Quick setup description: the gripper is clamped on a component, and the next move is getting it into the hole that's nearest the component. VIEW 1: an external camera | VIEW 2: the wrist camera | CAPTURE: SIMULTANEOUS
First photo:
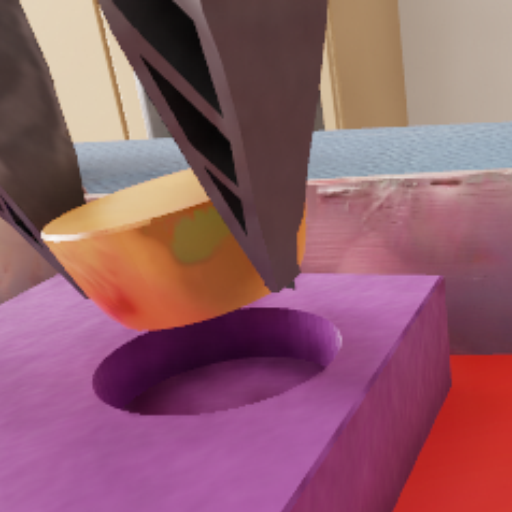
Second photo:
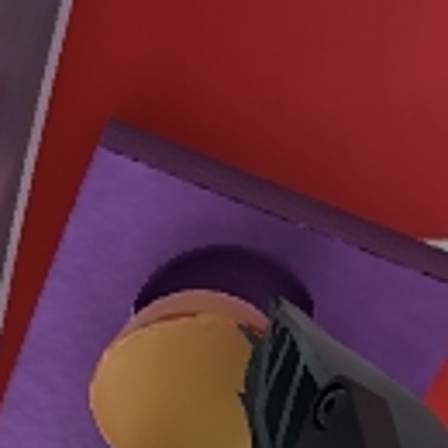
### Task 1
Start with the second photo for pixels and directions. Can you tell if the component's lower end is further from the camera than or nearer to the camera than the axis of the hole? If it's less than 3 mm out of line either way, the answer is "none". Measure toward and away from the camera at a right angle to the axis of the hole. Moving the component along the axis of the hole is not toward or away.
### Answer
none
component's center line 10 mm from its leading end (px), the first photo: (189,230)
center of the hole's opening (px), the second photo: (223,332)
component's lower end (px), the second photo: (202,353)
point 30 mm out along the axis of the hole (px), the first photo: (180,165)
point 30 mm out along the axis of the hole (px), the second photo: (226,406)
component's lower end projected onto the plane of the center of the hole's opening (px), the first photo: (222,343)
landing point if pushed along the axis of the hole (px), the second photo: (202,333)
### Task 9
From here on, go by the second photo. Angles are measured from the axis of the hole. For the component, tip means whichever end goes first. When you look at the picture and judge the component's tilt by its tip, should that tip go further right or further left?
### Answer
The tip should go further left.
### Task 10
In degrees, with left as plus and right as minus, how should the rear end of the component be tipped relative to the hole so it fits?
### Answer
-2.1°
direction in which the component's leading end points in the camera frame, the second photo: [-0.04, -0.41, 0.91]
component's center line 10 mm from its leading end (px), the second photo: (200,384)
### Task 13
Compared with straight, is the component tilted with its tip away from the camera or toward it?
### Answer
It's tilted with its tip toward the camera.
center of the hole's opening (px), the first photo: (219,354)
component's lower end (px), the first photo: (211,290)
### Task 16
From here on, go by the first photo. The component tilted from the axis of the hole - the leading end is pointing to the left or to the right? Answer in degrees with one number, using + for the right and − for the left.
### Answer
8.0
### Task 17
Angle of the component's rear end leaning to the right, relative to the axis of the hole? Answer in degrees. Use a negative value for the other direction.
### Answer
-8.0
